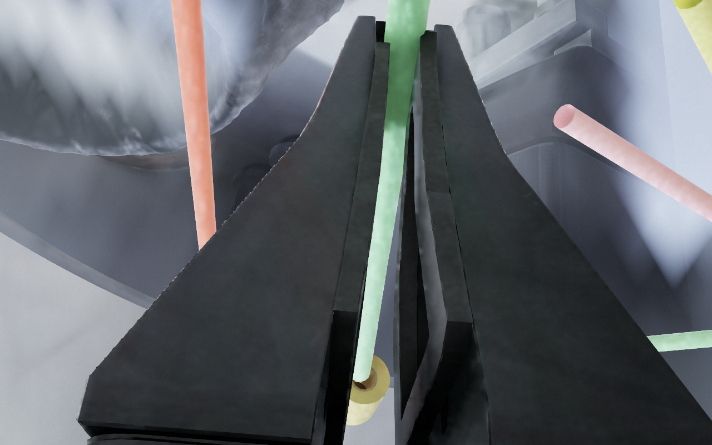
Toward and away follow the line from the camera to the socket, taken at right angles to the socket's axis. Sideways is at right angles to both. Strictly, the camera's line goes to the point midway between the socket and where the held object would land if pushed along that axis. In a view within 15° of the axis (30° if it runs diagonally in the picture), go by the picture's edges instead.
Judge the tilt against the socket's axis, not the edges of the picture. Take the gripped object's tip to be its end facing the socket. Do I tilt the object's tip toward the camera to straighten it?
No.
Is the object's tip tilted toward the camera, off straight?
Yes.
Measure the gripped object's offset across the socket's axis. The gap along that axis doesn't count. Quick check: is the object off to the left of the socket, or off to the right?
It's off to the left.
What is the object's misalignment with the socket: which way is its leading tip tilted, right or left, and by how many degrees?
Right, 7 degrees
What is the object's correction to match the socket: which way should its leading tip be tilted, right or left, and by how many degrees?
Left, 7 degrees
